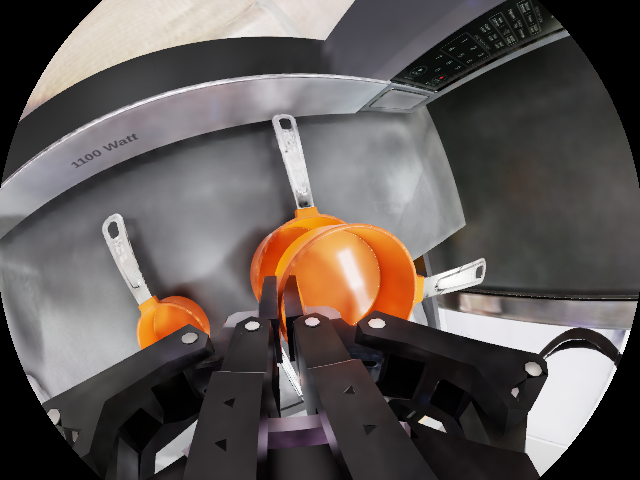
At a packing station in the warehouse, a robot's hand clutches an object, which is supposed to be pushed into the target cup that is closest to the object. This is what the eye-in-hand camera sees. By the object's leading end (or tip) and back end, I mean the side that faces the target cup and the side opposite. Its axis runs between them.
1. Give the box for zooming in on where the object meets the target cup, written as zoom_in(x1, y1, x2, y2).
zoom_in(260, 150, 480, 370)
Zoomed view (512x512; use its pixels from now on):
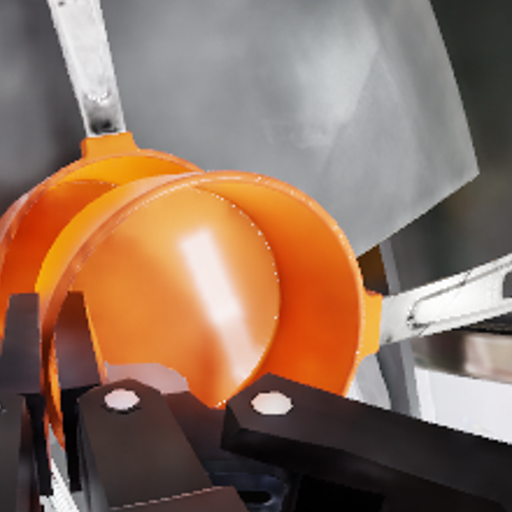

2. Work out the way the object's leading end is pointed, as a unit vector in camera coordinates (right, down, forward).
[-0.28, -0.09, 0.96]

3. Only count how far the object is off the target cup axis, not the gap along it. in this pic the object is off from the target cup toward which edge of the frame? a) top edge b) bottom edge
b

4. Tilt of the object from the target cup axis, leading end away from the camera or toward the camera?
away

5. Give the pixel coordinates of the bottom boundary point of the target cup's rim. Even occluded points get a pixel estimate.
(108, 438)

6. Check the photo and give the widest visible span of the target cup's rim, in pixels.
284 px

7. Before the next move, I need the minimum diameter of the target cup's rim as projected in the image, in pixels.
258 px

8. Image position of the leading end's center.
(168, 311)

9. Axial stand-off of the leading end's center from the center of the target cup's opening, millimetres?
17 mm

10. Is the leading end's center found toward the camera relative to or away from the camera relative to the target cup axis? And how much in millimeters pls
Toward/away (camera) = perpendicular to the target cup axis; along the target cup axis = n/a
toward, 1 mm

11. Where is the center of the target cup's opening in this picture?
(143, 300)

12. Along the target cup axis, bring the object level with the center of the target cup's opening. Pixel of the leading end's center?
(140, 304)

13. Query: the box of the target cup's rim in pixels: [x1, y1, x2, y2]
[0, 156, 258, 438]
